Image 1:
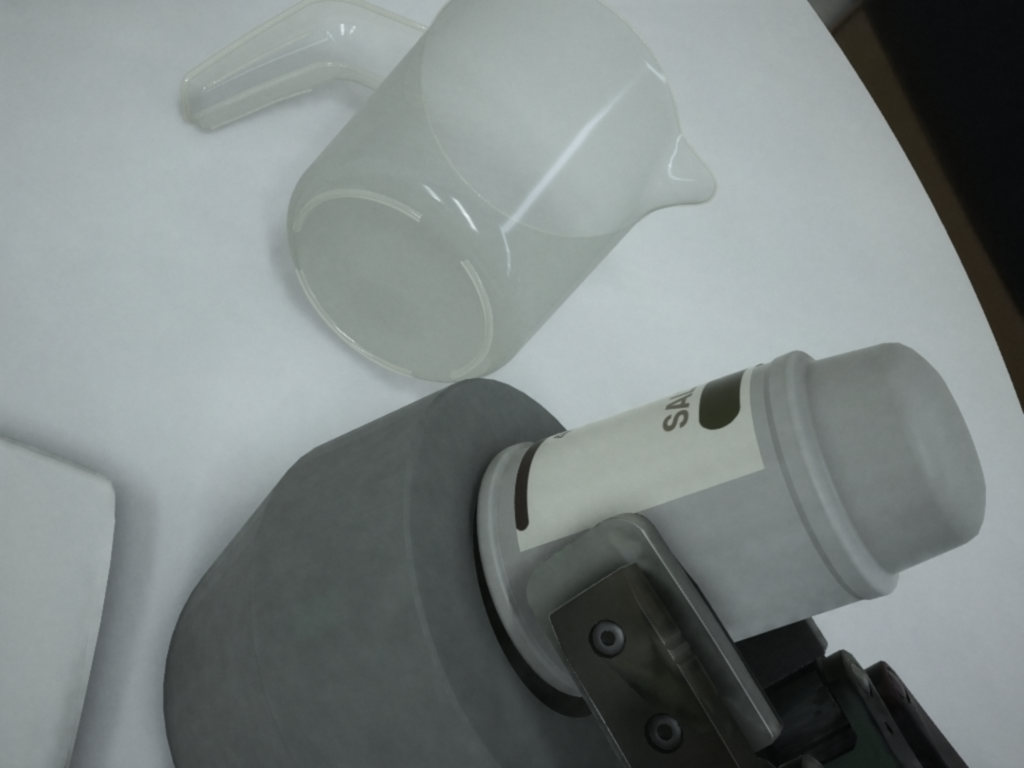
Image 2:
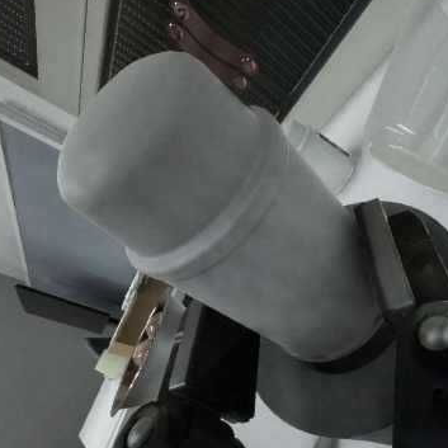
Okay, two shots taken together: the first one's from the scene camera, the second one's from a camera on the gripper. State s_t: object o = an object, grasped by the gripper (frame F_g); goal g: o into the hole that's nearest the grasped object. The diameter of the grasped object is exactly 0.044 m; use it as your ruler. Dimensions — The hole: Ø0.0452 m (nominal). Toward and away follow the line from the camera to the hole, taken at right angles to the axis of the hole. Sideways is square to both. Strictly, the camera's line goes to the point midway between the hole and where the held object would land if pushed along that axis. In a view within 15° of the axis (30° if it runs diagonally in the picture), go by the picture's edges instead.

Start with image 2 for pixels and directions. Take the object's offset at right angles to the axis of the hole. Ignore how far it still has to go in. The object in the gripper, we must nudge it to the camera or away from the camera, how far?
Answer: To the camera, 3.6 mm.
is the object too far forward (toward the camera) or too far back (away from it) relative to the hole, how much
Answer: too far back, 3.6 mm
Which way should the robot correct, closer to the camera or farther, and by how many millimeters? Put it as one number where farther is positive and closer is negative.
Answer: -3.6 mm
